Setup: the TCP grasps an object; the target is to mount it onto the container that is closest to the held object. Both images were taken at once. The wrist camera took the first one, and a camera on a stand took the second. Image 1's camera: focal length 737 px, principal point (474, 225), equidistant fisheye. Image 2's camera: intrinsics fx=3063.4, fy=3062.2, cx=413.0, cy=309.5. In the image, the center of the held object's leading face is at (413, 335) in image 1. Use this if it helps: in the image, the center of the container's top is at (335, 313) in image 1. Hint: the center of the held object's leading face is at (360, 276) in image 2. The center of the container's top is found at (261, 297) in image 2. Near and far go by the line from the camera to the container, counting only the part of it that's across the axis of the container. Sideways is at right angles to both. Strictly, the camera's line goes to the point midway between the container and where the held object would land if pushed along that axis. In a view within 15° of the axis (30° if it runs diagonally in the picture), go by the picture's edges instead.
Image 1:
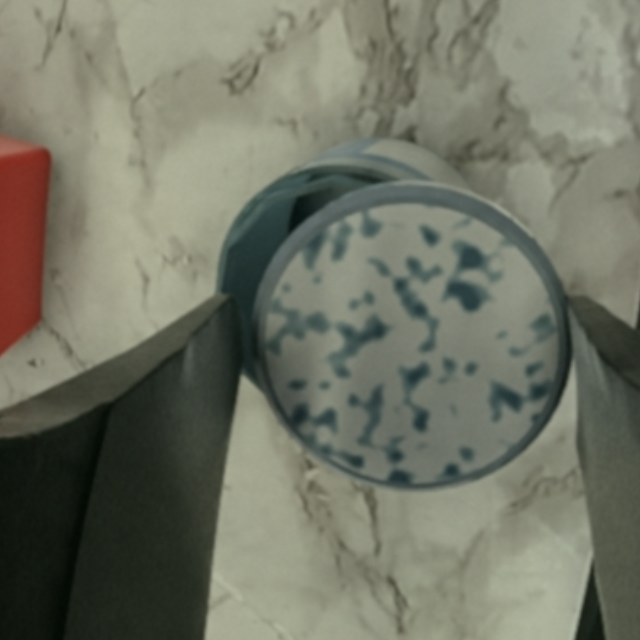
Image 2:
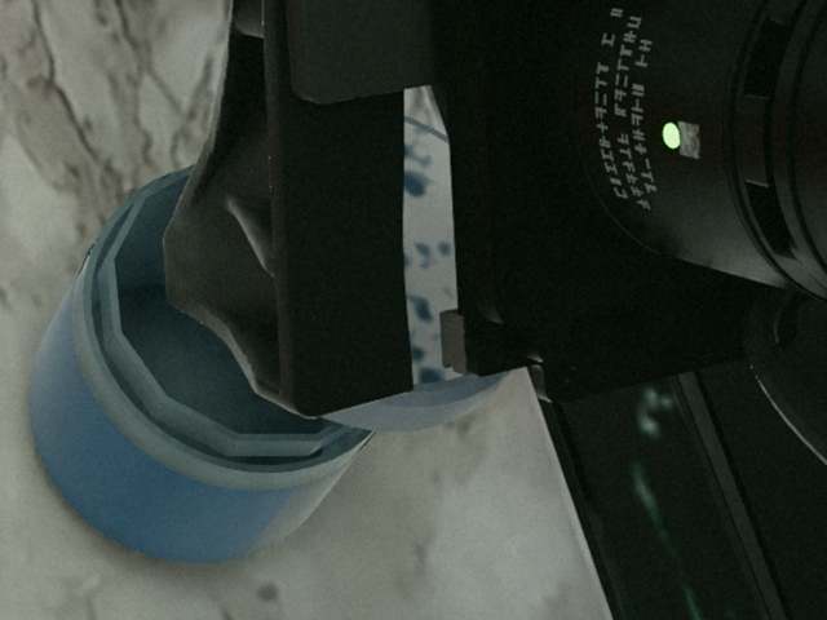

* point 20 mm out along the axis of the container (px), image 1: (311, 348)
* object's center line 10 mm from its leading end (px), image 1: (410, 350)
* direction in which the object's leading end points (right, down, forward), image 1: [-0.03, -0.14, 0.99]
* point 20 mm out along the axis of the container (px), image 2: (292, 250)
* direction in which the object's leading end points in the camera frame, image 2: [-0.36, 0.51, 0.78]
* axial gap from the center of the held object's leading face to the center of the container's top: 4.9 mm
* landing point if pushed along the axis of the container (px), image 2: (352, 287)
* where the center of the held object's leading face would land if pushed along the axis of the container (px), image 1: (416, 326)

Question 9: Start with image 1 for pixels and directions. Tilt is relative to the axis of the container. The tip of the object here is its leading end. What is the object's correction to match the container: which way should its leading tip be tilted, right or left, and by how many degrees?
Right, 2 degrees

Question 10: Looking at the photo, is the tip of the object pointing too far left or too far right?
It's pointing too far left.

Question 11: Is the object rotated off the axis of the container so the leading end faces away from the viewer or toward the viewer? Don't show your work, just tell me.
away

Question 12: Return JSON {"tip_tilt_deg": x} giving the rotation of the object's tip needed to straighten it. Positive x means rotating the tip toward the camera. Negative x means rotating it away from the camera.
{"tip_tilt_deg": 7}

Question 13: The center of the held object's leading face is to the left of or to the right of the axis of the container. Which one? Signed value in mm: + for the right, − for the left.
16.9

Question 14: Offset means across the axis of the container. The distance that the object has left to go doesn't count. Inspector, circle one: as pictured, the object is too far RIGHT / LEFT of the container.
Right

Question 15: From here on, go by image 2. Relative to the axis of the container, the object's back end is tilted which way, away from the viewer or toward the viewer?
away

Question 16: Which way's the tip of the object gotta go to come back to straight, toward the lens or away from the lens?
Away

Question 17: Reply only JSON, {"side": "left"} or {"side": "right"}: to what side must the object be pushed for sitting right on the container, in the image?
{"side": "left"}

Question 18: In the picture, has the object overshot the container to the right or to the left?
It has overshot to the right.
